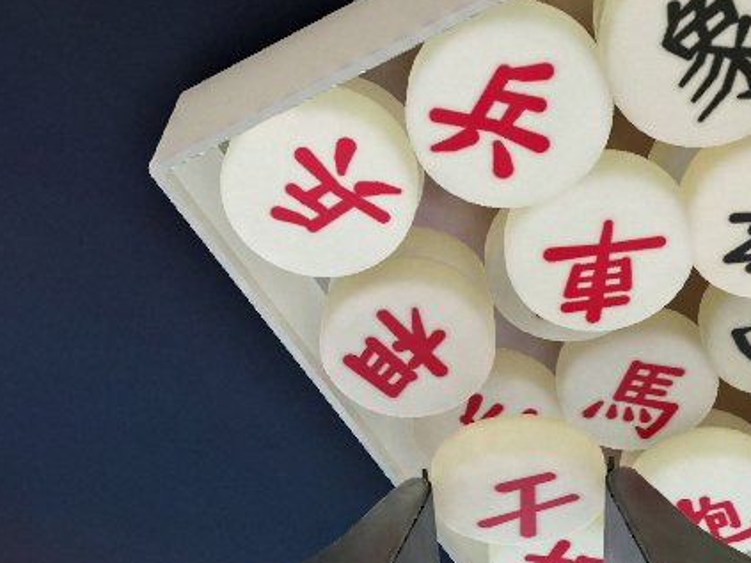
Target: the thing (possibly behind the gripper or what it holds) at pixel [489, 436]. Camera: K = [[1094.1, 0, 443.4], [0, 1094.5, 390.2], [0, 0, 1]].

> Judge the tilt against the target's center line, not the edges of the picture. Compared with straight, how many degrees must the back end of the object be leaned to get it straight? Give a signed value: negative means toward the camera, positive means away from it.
-13.6°
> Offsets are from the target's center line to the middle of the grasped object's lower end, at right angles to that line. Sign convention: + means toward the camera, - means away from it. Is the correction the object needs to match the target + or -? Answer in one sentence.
The correction is -.
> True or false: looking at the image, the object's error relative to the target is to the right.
True
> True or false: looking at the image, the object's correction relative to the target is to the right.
False
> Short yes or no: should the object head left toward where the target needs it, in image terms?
Yes
